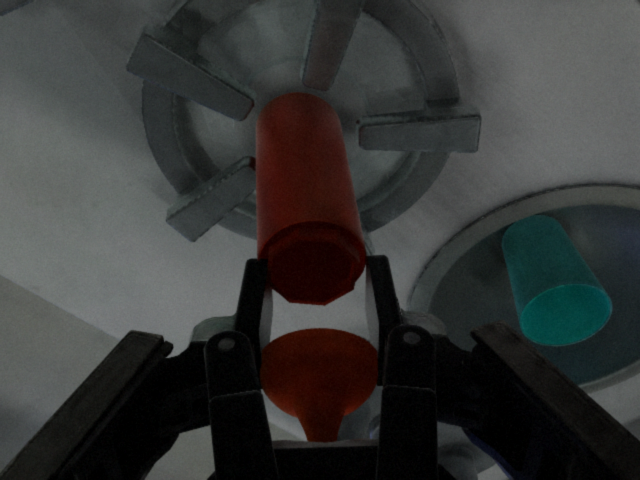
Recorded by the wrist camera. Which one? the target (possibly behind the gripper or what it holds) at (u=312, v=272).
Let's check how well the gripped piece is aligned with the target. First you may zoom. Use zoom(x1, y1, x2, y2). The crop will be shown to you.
zoom(130, 140, 470, 480)
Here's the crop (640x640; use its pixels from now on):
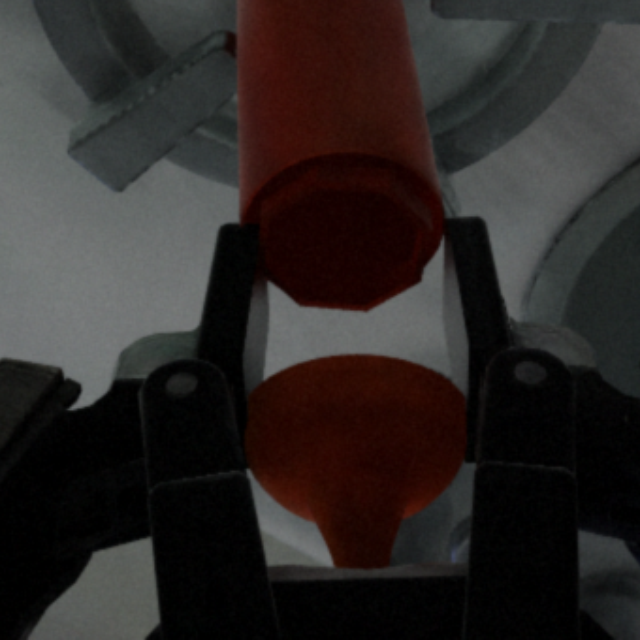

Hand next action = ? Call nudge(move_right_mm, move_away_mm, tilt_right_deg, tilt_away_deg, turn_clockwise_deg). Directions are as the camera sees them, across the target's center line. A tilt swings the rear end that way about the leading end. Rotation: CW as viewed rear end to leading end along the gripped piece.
nudge(-1.7, -11.1, 1, -5, 0)

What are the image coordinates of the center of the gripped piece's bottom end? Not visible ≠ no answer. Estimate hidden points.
(355,423)

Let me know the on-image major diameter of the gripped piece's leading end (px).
233

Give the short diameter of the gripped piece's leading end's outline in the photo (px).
135

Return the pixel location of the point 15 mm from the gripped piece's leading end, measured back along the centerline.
(354,511)

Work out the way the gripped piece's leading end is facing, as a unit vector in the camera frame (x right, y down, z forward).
[0.00, -0.69, 0.72]

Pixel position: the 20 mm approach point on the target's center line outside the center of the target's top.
(343,339)

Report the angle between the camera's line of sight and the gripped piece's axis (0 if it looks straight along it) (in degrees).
55

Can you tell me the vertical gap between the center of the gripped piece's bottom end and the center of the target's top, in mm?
26.9

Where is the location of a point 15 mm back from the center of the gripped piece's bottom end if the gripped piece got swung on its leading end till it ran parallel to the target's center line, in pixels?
(355,506)

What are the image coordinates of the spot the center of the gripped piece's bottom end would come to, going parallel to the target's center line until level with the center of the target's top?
(353,298)
